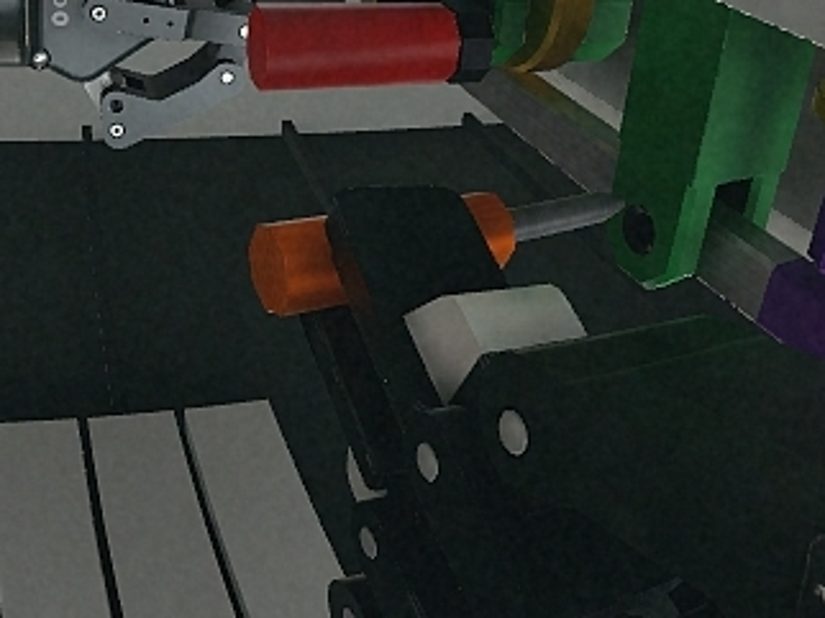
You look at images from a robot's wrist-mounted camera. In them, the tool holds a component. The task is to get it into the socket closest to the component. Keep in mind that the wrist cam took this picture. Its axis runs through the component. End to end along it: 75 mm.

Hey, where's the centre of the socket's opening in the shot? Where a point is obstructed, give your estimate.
(638, 229)
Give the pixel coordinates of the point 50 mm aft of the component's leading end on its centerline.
(408, 246)
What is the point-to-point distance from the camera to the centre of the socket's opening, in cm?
18.1 cm
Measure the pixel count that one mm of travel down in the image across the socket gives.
4.9
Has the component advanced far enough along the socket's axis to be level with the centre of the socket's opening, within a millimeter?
no
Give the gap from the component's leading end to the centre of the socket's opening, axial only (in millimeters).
5.6 mm
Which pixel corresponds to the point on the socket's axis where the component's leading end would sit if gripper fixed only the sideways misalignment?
(616, 234)
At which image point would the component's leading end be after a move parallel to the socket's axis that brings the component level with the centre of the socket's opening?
(641, 198)
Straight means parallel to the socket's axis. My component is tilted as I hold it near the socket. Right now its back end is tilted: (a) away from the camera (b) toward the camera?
b
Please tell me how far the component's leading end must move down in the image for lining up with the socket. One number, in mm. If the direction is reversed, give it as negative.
6.2
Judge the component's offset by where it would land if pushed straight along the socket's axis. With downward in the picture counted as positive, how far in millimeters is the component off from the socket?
-6.2 mm
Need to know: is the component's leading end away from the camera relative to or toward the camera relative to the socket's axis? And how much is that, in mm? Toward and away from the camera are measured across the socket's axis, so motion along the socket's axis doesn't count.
toward, 2.9 mm
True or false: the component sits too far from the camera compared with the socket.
False
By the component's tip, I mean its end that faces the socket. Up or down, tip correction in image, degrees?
Down 2°
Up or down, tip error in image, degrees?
Up 2°
